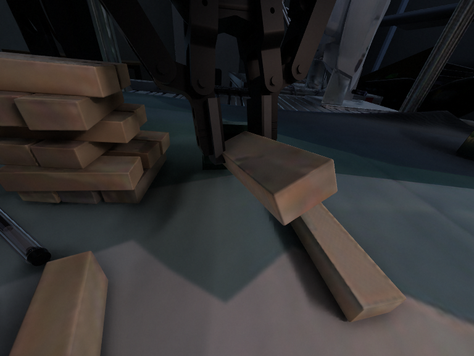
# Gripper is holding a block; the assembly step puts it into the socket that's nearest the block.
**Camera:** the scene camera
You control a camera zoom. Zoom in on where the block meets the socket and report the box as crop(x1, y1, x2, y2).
crop(210, 100, 340, 230)
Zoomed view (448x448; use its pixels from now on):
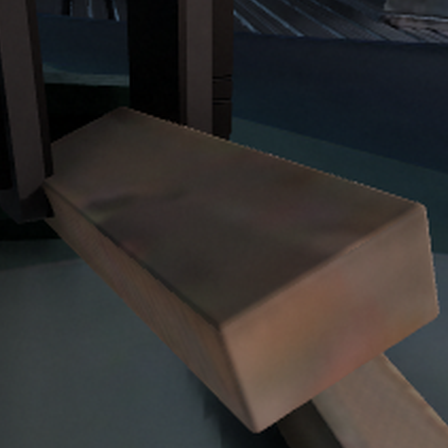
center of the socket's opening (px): (64, 147)
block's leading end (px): (83, 164)
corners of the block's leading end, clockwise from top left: (15, 160), (122, 104), (146, 167), (45, 222)
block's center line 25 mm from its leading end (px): (133, 195)
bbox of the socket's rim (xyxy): [9, 111, 119, 180]
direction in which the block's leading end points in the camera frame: [-0.35, -0.36, 0.86]
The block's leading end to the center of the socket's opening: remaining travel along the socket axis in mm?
Can't tell exactly from nearly end-on: probably 13 to 29 mm. A look from the side would help.
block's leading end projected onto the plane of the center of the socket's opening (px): (66, 146)
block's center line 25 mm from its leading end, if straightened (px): (113, 195)
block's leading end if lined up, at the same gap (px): (81, 165)
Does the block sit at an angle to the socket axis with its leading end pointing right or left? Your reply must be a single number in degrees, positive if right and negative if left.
-8
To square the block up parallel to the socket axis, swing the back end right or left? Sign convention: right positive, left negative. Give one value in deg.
-8
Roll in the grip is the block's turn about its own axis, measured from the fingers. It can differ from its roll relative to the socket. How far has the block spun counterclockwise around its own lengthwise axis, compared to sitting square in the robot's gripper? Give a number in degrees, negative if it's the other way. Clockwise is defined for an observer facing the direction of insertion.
+20
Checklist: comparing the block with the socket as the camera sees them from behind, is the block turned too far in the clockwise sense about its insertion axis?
No
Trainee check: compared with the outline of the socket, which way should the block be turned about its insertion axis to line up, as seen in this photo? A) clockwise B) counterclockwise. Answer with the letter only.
A
